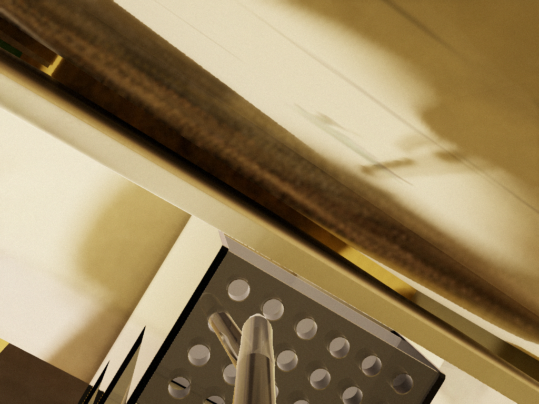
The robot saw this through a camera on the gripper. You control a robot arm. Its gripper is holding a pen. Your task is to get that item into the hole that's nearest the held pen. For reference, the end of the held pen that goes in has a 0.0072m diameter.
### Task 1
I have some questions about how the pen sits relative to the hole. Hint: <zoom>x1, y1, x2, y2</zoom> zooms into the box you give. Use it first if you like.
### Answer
<zoom>180, 210, 320, 350</zoom>
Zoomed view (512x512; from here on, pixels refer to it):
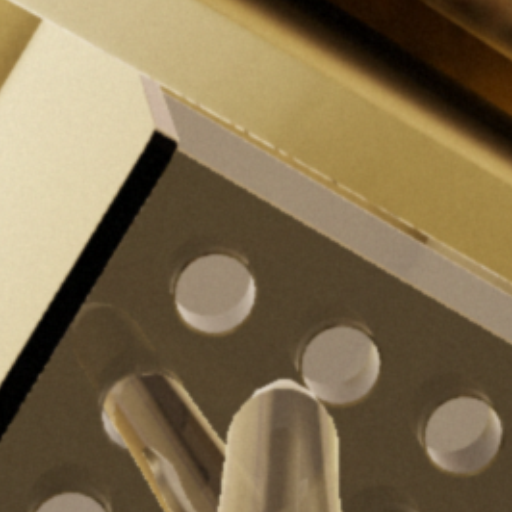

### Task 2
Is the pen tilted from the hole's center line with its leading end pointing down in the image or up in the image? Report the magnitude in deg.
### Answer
down, 1°

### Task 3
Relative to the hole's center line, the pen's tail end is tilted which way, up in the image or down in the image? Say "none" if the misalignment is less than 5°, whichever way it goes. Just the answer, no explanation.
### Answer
none

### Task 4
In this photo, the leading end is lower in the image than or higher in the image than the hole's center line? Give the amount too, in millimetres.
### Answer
higher, 6.7 mm

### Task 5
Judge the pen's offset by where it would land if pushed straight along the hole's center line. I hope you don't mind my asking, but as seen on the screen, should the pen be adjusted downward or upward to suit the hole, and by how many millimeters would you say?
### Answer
Downward, 6.7 mm

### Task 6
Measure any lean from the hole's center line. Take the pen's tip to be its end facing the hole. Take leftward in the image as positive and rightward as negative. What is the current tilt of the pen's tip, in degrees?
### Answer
-8°

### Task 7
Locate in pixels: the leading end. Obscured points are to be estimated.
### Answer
[284, 394]

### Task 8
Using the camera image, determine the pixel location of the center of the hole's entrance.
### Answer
[215, 294]

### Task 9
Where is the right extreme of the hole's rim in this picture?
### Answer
[255, 292]

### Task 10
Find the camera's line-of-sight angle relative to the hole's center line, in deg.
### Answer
15°

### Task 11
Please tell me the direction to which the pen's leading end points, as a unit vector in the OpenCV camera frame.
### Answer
[-0.01, -0.07, 1.00]

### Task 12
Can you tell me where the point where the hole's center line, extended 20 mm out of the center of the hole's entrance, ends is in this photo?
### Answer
[229, 331]

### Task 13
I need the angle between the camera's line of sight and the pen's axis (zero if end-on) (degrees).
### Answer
16°

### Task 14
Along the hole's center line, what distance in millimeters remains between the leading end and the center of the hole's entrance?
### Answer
Unclear when looking along the axis: roughly 51 to 81 mm. A side view would settle it.

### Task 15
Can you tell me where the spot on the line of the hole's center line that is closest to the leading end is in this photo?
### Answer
[279, 458]

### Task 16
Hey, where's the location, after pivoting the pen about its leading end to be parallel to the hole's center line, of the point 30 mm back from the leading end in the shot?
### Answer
[326, 491]

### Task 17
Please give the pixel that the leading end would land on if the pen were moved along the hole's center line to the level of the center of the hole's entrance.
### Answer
[219, 245]

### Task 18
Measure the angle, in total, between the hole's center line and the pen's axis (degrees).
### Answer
8°
